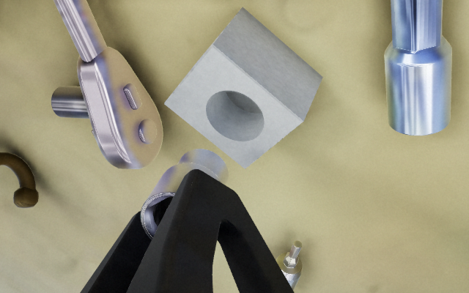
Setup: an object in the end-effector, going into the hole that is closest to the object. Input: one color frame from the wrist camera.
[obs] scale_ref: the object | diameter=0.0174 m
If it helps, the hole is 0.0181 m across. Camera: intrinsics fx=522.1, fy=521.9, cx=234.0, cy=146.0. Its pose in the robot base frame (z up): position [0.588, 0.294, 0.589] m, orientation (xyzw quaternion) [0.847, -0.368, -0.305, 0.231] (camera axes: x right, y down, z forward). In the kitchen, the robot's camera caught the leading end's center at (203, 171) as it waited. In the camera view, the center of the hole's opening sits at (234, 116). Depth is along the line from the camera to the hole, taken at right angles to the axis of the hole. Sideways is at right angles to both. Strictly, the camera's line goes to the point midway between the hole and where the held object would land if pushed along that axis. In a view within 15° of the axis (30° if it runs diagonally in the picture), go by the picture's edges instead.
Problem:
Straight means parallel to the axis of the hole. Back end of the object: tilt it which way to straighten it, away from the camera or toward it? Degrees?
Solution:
Away from the camera, 15°
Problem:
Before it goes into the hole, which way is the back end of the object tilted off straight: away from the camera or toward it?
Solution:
The back end is tilted 15° toward the camera.
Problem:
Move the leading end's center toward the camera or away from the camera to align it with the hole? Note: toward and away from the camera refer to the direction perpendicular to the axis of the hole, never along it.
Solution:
Toward
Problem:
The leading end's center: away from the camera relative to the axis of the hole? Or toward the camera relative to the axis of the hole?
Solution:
Away
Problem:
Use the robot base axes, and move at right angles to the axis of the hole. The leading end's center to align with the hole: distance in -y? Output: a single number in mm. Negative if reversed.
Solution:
-1.5
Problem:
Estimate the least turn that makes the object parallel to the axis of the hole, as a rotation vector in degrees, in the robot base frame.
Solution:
[1, -15, 0]
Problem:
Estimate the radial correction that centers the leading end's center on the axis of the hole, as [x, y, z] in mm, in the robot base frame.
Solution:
[5.6, 1.5, 0.0]
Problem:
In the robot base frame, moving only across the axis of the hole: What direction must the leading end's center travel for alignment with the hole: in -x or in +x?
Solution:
+x
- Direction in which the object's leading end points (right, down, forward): [0.22, -0.46, 0.86]
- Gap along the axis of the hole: 19.1 mm
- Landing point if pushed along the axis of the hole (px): (228, 129)
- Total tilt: 15 degrees
